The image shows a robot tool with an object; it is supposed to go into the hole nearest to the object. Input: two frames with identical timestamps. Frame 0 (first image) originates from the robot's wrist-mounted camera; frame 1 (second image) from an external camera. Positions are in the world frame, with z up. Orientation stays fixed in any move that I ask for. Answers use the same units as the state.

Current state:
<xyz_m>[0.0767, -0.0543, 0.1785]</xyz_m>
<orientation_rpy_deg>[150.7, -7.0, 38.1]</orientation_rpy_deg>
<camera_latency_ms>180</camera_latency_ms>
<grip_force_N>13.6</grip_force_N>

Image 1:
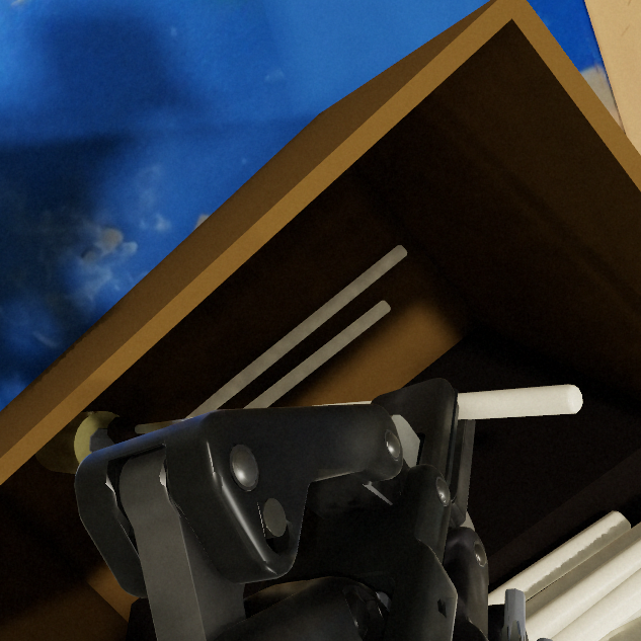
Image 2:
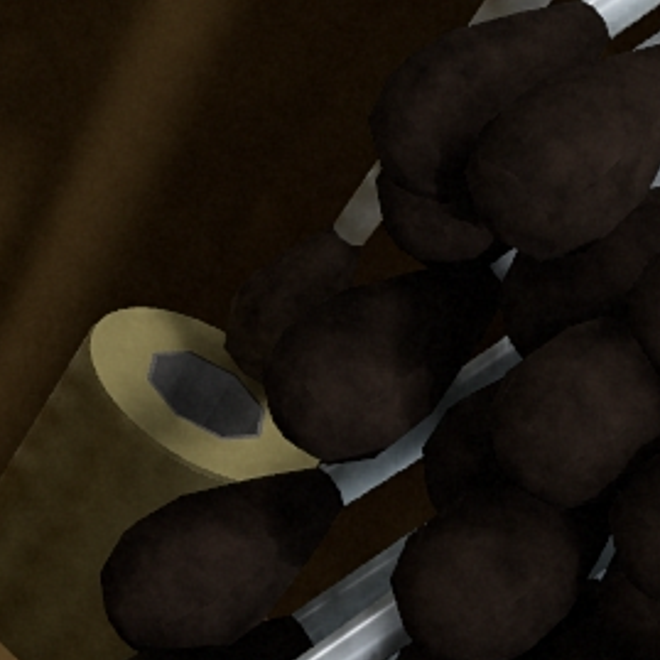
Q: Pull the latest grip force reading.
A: 13.6 N
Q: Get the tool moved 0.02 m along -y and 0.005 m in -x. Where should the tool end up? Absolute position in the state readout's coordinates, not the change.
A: [0.0717, -0.0743, 0.1785]
